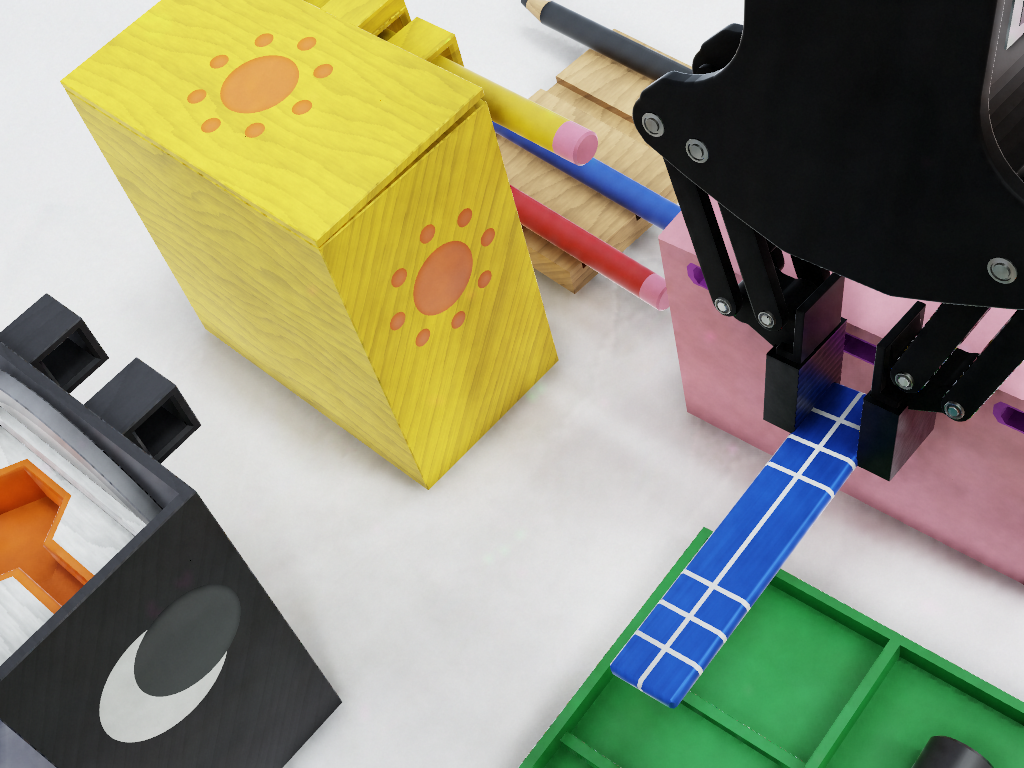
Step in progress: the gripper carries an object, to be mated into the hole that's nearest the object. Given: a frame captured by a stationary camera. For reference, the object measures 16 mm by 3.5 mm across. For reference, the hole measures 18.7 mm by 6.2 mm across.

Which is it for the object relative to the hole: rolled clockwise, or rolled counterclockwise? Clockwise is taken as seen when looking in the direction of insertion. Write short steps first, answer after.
Across its leading end, its midline runs from (831, 382) to (898, 408)
Matched to the hole, that would run from (831, 379) to (898, 411)
So it's rolled about 8° counterclockwise
=> counterclockwise
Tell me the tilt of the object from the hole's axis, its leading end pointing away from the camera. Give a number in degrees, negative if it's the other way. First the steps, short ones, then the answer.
Leading end at (864, 395)
50 mm back along its center line: (729, 571)
If it were straight, that would be at (731, 571)
The difference has a component of 1.5 px away from the camera
At about 1.86 px/mm, that's 1.5 / 1.86 = 0.8 mm
Its back end leans asin(0.8 / 50) = 1° that way, so its leading end points towards the camera
=> -1
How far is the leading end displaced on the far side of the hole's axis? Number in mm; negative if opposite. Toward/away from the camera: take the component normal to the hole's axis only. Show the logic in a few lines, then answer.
Leading end at (864, 395), hole at (875, 356)
Gap along the axis ≈ 10.9 mm
Pushed straight in, it lands at (891, 359)
Its miss has a component of 5.7 px towards the camera
Scale that way ≈ 2.5 px/mm
Offset = 5.7 / 2.5 = 2.3 mm
=> -2.3
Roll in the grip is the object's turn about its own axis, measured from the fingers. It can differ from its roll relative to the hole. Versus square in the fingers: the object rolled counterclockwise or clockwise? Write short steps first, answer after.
Across its leading end, its midline runs from (831, 382) to (898, 408)
Square in the fingers, that would run from (831, 379) to (898, 411)
So it's rolled about 8° counterclockwise
=> counterclockwise
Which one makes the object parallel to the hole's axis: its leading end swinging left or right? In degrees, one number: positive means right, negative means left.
0
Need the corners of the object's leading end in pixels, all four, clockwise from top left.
(830, 377), (897, 403), (899, 413), (833, 388)
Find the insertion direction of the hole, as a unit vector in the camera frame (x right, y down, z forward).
[0.62, -0.69, 0.37]
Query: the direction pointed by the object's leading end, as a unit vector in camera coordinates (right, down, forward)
[0.62, -0.70, 0.36]
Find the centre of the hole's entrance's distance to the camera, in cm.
31.3 cm
